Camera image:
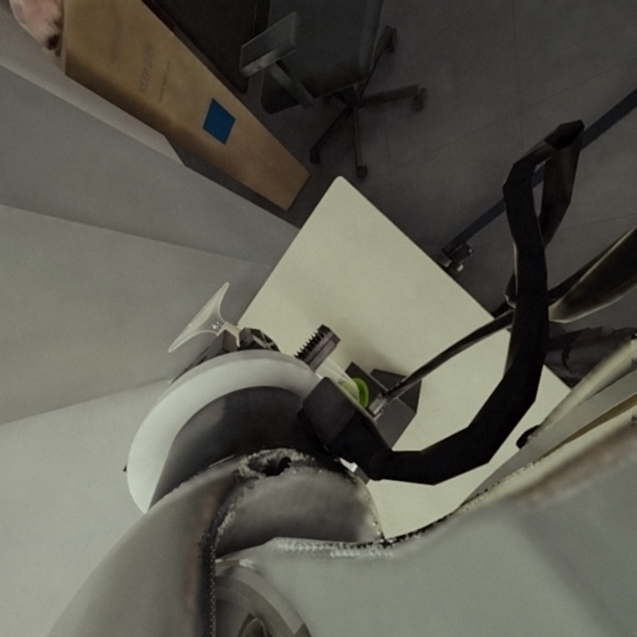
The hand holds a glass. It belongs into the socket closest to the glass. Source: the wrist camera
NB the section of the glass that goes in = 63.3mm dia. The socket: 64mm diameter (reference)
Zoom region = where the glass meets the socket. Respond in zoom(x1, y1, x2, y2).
zoom(130, 270, 410, 550)
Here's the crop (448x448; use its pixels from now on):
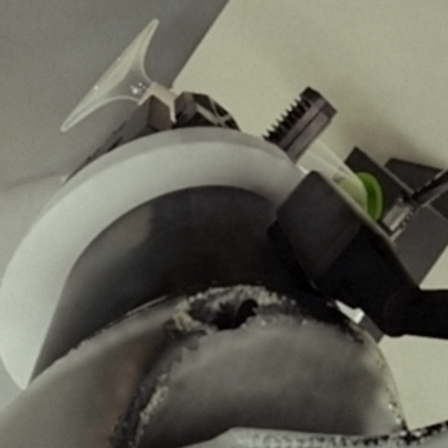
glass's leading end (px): (336, 210)
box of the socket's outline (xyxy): [318, 177, 377, 262]
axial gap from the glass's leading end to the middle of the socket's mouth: 9.1 mm
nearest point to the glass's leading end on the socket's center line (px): (336, 210)
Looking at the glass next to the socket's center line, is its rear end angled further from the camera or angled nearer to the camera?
nearer
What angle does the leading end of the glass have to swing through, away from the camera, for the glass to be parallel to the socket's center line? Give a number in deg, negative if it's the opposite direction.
-10
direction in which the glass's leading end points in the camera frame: [0.70, 0.58, 0.41]
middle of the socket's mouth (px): (345, 216)
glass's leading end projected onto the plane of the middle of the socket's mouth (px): (345, 216)
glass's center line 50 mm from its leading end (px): (288, 181)
